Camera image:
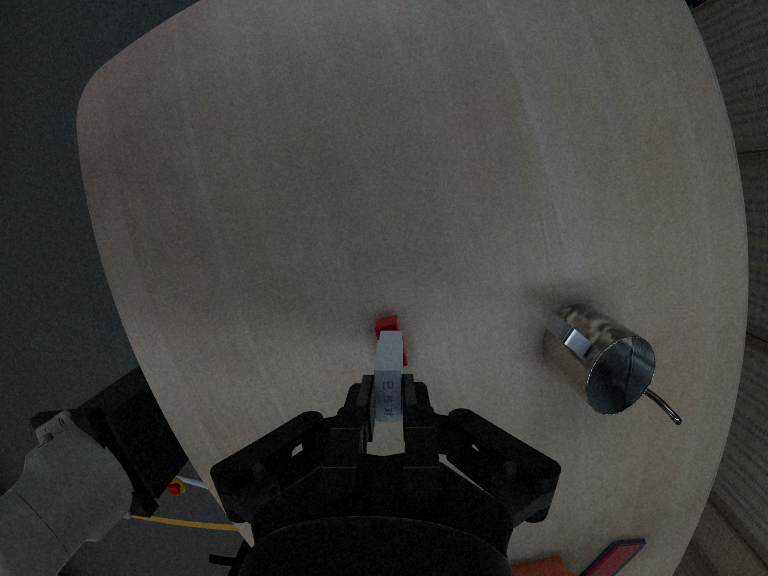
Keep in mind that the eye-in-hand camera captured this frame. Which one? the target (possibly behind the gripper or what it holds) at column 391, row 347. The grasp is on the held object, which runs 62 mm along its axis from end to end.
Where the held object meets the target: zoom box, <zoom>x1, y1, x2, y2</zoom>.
<zoom>340, 280, 490, 430</zoom>
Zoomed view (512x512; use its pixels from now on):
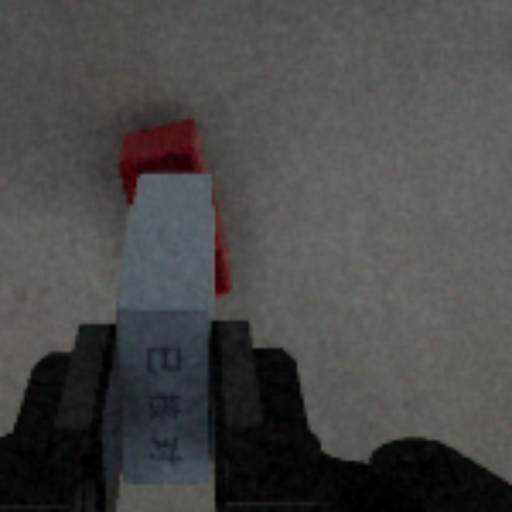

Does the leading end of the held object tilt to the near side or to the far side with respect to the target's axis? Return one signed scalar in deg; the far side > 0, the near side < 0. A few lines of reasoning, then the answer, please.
If it were straight, the held object would be seen about 23° from end-on
It's seen about 23° from end-on
Its tail end leans 23 - 23 = 0°
So: 0

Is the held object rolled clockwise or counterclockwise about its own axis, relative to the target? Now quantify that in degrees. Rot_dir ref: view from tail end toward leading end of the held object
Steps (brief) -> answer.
Across its leading end, its midline runs from [140, 251] to [212, 250]
Matched to the target, that would run from [141, 258] to [211, 243]
So it's rolled about 13° clockwise
So: clockwise, 13°

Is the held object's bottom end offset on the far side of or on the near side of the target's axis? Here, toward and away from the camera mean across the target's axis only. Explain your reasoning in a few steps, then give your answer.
Leading end at [176, 250], target at [175, 229]
Gap along the axis ≈ 20.0 mm
Pushed straight in, it lands at [178, 216]
Its miss has a component of 13.7 px to the near side
Scale that way ≈ 4.13 px/mm
Offset = 13.7 / 4.13 = 3.3 mm
So: near side

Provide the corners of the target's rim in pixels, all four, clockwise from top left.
[121, 165], [190, 149], [227, 290], [161, 305]

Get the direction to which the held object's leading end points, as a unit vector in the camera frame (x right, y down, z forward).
[0.05, -0.22, 0.98]

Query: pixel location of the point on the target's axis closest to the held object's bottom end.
[173, 265]
